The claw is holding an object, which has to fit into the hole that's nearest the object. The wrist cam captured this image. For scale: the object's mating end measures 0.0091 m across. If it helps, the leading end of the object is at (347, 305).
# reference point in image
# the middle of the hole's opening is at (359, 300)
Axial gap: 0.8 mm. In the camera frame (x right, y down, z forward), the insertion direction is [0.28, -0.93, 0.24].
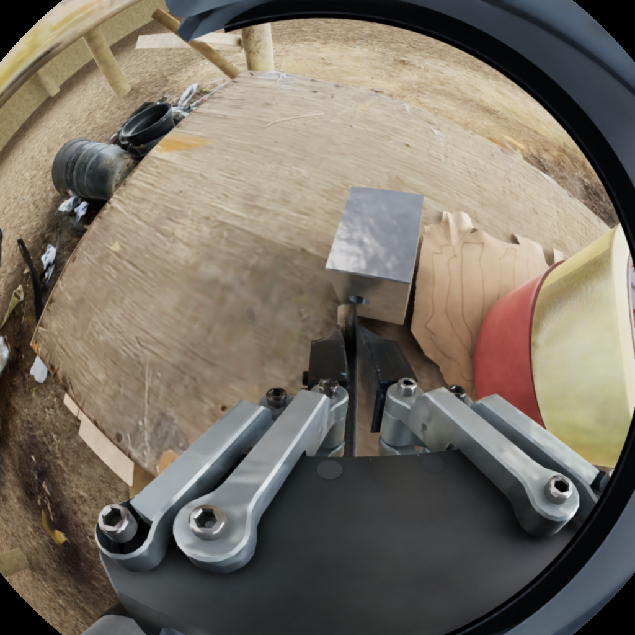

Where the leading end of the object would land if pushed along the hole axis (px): (347, 303)
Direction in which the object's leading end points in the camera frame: [0.02, -0.97, 0.26]
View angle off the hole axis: 70 degrees
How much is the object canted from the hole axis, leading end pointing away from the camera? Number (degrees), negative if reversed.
0
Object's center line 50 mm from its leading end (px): (347, 409)
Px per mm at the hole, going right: 2.2
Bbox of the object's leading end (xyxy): [338, 302, 356, 307]
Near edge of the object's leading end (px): (347, 302)
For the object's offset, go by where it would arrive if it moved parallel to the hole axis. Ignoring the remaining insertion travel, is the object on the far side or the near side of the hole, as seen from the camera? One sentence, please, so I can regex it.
It is on the far side.
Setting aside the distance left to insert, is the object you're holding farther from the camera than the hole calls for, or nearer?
Farther
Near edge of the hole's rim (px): (360, 296)
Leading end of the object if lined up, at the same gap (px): (358, 301)
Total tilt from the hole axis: 15 degrees
